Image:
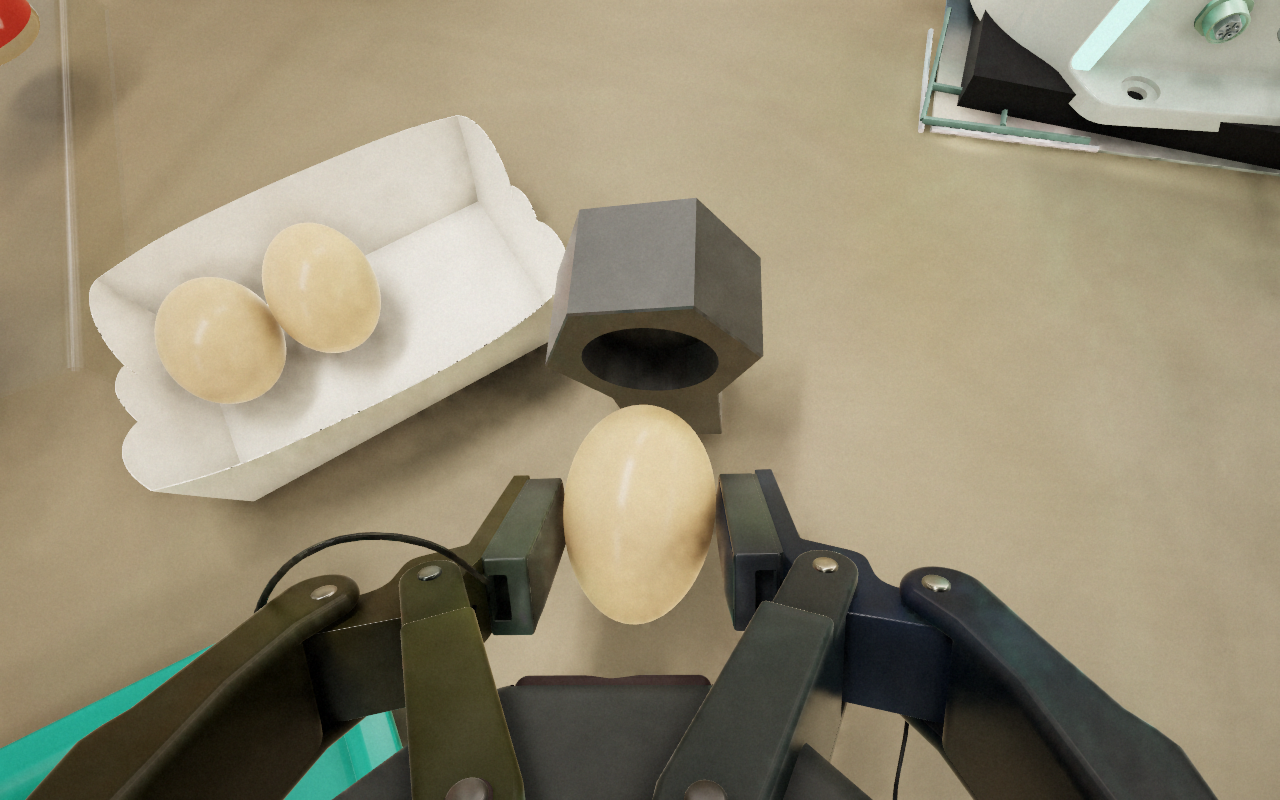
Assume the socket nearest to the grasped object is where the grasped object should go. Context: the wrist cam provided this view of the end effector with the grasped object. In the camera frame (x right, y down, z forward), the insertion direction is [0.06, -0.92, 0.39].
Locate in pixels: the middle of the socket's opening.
[649, 362]
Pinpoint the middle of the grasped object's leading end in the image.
[647, 406]
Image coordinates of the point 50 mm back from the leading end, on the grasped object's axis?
[633, 585]
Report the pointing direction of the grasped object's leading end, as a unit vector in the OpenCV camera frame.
[0.08, -0.96, 0.26]
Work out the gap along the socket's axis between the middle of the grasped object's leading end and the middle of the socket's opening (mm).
14.2 mm
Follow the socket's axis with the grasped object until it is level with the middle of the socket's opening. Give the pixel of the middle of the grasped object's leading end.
[649, 363]
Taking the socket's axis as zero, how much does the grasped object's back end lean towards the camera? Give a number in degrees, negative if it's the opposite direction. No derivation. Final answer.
-8
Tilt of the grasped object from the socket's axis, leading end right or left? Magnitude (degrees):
Right, 1°
